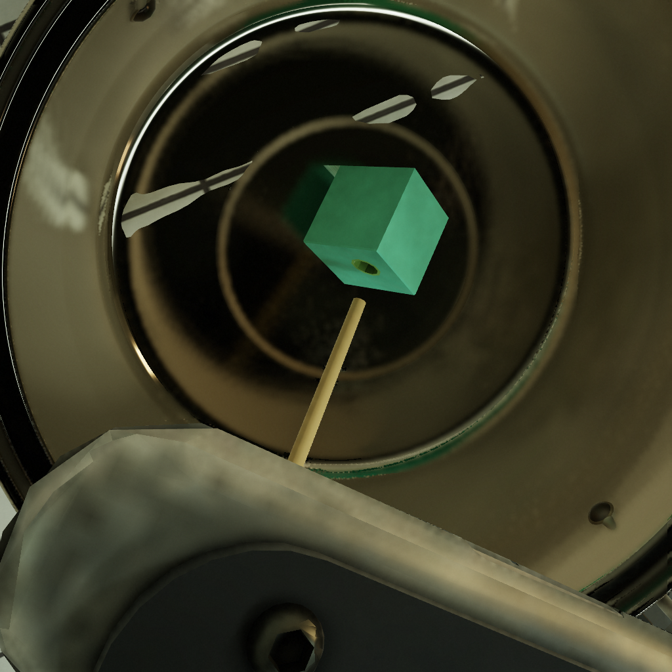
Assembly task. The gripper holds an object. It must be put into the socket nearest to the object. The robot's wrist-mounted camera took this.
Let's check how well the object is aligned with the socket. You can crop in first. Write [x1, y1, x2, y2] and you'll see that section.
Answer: [280, 210, 430, 360]
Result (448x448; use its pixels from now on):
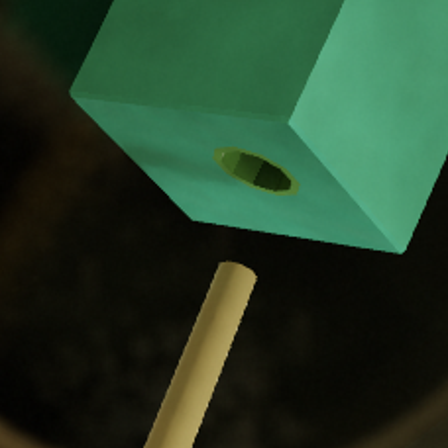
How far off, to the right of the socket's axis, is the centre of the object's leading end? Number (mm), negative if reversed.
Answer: 3
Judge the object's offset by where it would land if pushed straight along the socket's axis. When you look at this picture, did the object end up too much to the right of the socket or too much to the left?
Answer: right
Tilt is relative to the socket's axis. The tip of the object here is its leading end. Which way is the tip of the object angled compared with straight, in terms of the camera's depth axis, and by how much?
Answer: Away from the camera, 8°
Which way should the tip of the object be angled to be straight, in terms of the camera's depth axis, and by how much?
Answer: Toward the camera, 8°
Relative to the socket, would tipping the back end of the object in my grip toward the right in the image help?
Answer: No
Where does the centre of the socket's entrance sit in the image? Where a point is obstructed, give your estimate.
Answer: (256, 171)
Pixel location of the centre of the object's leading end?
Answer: (237, 272)
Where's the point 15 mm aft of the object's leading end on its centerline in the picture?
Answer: (189, 393)
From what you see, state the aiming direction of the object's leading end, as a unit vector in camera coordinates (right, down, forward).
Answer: [0.35, -0.86, 0.38]
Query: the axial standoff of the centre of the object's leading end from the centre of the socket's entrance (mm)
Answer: 12 mm
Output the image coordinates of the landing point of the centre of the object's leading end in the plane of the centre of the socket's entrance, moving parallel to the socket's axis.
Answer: (280, 179)
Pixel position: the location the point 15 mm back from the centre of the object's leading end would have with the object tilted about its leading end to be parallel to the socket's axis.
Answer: (180, 396)
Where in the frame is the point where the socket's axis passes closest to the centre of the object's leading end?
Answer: (213, 264)
